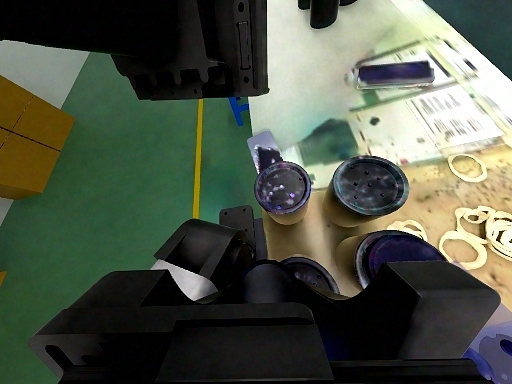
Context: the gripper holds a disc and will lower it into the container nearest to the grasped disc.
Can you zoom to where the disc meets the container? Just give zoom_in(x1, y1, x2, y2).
zoom_in(140, 164, 360, 384)
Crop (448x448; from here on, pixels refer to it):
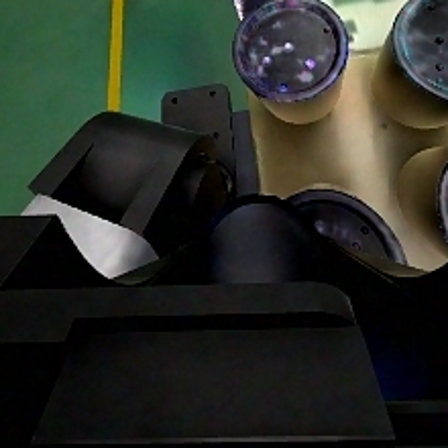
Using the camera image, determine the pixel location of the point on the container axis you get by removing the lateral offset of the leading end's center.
(328, 277)
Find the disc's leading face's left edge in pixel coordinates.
(199, 258)
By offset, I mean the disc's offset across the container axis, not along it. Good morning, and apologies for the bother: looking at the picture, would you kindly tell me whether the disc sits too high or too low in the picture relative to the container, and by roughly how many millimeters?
Too high, by 5.0 mm
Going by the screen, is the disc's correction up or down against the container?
The correction is down on the screen.
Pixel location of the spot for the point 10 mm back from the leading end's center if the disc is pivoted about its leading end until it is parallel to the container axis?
(256, 265)
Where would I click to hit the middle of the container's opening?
(328, 270)
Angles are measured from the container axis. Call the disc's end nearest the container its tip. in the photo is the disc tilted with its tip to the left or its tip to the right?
left
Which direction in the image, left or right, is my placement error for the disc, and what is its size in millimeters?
Left, 30.9 mm
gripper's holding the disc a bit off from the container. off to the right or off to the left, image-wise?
to the left
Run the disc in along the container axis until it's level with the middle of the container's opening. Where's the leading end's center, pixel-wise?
(264, 254)
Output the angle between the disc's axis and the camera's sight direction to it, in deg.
12 deg
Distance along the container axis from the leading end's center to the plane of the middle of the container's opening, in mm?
Can't tell exactly from nearly end-on: roughly 0 to 20 mm. A side view would help.
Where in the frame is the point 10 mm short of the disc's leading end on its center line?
(261, 264)
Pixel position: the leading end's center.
(260, 259)
